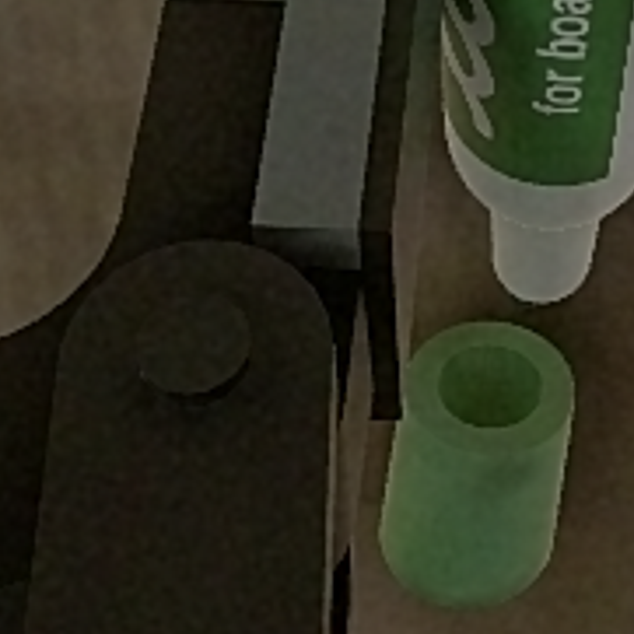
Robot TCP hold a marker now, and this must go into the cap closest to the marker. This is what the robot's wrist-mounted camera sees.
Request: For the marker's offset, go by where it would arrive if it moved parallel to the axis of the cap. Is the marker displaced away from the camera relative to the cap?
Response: No

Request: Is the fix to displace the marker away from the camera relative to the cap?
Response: Yes

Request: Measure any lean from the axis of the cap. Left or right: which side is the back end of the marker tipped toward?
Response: Left

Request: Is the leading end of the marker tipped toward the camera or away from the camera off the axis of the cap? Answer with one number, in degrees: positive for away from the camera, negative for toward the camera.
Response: +16

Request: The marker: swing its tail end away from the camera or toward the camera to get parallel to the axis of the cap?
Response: Away
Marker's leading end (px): (528, 299)
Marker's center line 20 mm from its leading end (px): (537, 190)
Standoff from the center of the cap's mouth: 16.0 mm
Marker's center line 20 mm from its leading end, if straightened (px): (556, 134)
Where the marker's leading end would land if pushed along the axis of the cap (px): (509, 416)
